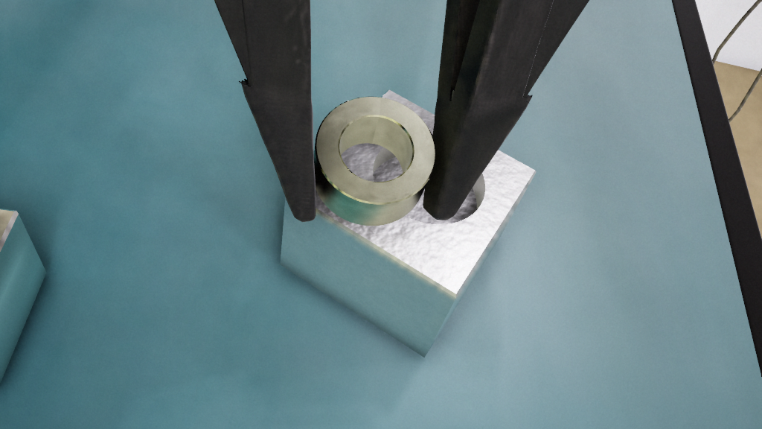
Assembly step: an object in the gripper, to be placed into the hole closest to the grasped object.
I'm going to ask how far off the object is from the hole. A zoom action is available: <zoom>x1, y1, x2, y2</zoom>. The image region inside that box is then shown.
<zoom>160, 0, 560, 400</zoom>
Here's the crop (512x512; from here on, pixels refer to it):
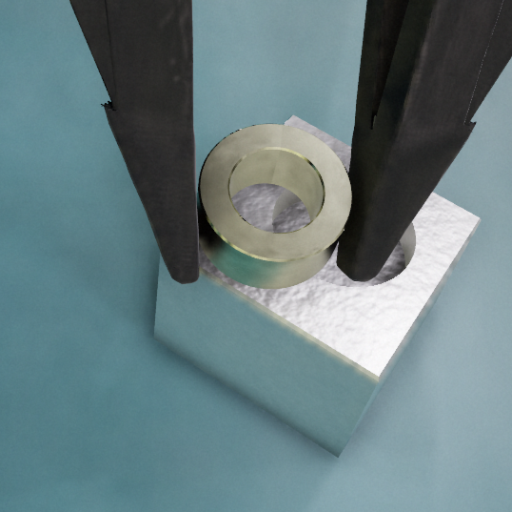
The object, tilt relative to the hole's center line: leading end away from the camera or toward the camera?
Away
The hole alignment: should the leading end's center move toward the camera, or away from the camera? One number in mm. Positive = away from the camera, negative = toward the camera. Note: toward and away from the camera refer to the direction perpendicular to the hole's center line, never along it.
9.3
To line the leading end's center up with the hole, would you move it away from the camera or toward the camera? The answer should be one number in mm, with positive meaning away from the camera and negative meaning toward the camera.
9.3
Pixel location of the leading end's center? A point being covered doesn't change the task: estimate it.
(267, 222)
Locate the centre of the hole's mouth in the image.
(344, 227)
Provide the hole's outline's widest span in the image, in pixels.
147 px
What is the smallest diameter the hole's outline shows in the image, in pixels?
109 px
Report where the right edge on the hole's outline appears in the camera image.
(415, 248)
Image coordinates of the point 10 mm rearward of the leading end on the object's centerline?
(275, 195)
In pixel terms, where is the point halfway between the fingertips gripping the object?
(272, 248)
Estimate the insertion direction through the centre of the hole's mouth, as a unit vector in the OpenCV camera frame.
[-0.17, 0.59, 0.79]
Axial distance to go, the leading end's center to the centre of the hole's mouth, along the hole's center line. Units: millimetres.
5.7 mm
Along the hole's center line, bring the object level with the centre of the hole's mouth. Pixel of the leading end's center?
(262, 243)
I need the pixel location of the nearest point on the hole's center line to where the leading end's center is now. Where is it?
(352, 206)
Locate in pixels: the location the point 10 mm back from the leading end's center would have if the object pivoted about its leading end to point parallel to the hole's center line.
(276, 183)
